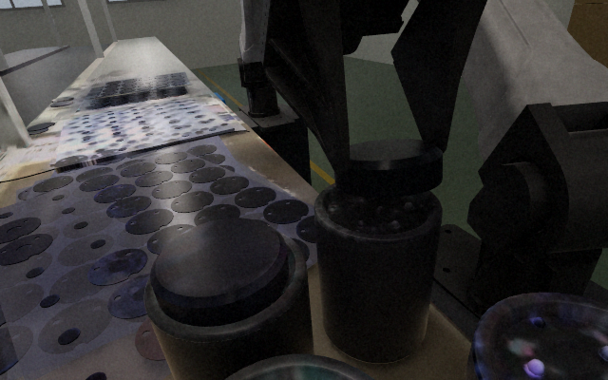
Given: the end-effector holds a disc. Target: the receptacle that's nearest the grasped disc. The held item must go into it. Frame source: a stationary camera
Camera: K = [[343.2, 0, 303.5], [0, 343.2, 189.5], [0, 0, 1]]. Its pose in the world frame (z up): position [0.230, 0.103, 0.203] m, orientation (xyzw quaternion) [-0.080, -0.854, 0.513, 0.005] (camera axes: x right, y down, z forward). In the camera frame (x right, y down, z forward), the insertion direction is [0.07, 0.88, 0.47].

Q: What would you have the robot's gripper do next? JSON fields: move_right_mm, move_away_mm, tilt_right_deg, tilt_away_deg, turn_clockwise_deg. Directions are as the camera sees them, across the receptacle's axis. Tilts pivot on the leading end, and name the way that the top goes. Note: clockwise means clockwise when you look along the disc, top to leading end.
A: {"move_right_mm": -5.5, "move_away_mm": -3.4, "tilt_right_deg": 5, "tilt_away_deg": -9, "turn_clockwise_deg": 0}
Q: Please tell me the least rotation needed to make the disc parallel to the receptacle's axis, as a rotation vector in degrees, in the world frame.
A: [-10, -1, 0]
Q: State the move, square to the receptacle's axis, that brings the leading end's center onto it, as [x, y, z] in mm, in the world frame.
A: [6.4, 1.3, 0.0]
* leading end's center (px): (386, 179)
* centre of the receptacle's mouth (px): (376, 202)
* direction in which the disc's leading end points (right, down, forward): [0.12, 0.94, 0.32]
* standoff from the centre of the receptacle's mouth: 13 mm
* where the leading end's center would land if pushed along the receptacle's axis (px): (385, 199)
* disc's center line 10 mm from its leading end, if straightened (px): (387, 163)
